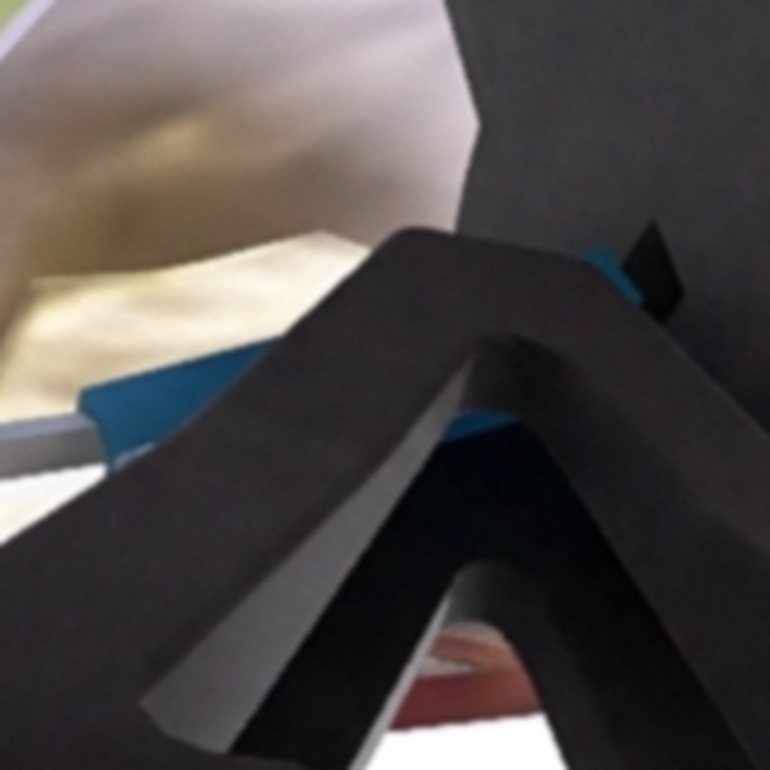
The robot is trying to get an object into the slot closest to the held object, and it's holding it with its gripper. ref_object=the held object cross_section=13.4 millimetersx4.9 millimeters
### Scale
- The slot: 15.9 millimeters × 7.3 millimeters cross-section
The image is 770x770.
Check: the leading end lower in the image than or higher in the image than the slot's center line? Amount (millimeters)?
Lower, 0.6 mm

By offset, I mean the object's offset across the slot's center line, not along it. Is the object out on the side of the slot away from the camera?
No

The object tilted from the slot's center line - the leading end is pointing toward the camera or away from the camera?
Away

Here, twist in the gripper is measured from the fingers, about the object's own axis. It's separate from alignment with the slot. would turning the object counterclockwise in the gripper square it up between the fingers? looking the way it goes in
yes

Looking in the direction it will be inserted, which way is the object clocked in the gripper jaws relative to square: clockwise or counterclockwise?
Clockwise

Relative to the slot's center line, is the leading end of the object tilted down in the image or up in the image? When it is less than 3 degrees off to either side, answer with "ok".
Up

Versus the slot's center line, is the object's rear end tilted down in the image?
Yes
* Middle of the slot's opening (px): x=622, y=323
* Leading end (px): x=595, y=330
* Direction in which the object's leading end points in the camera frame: [0.74, -0.13, 0.67]
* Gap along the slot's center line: 3.3 mm
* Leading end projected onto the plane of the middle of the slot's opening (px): x=634, y=332
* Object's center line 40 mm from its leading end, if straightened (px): x=29, y=304
